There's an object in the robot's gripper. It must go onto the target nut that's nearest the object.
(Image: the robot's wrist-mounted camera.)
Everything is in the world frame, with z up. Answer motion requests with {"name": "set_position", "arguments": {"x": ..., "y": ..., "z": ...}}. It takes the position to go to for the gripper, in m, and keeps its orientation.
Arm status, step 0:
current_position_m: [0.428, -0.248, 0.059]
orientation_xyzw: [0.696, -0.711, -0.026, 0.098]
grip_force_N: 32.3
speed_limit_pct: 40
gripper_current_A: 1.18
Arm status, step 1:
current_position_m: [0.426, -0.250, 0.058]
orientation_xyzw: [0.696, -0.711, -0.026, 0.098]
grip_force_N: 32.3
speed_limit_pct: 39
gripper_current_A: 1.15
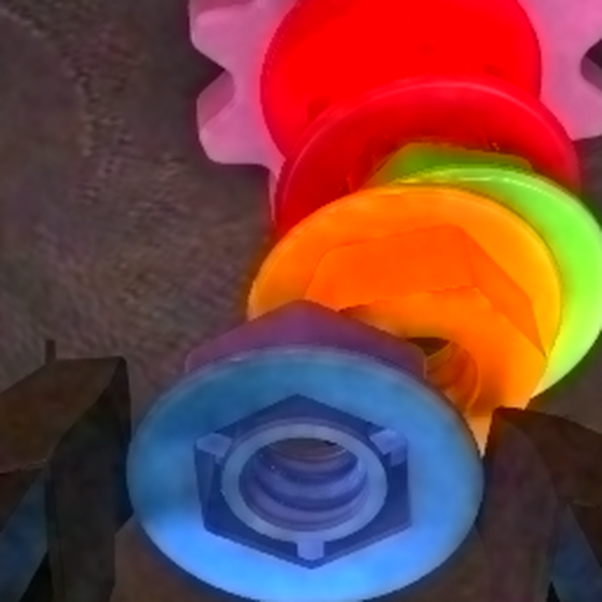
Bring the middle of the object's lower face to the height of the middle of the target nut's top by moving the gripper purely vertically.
{"name": "set_position", "arguments": {"x": 0.426, "y": -0.250, "z": 0.057}}

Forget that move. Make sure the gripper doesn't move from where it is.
{"name": "set_position", "arguments": {"x": 0.426, "y": -0.250, "z": 0.058}}

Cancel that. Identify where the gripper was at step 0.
[0.428, -0.248, 0.059]
